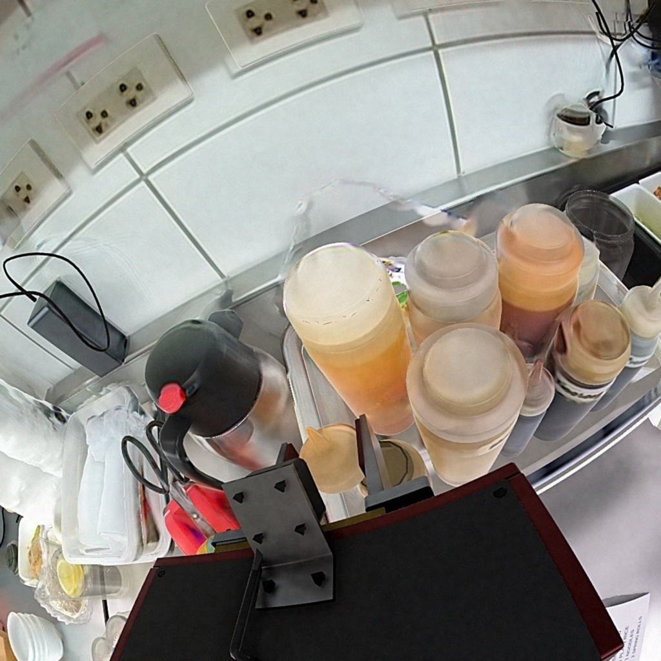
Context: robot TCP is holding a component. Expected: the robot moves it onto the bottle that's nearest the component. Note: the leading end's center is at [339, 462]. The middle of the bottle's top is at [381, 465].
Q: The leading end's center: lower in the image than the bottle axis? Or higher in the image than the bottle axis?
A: lower
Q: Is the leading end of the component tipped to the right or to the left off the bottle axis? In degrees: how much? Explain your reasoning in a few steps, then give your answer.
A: Leading end at [339, 462]
30 mm back along its center line: [317, 439]
If it were straight, that would be at [321, 451]
The difference has a component of 4.6 px to the left
At about 1.74 px/mm, that's 4.6 / 1.74 = 2.6 mm
Its tail end leans asin(2.6 / 30) = 5° that way, so its leading end points to the right
=> right, 5°
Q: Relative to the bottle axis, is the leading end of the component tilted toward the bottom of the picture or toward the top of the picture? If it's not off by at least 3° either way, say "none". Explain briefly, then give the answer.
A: Leading end at [339, 462]
30 mm back along its center line: [317, 439]
If it were straight, that would be at [321, 451]
The difference has a component of 13.0 px toward the top of the picture
At about 1.76 px/mm, that's 13.0 / 1.76 = 7.4 mm
Its tail end leans asin(7.4 / 30) = 14° that way, so its leading end points toward the bottom of the picture
=> down
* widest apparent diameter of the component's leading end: 69 px
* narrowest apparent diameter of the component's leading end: 55 px
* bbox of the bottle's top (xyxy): [355, 440, 408, 491]
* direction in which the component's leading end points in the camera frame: [0.41, 0.71, 0.57]
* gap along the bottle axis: 28.2 mm
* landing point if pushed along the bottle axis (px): [352, 471]
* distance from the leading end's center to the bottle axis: 20.7 mm
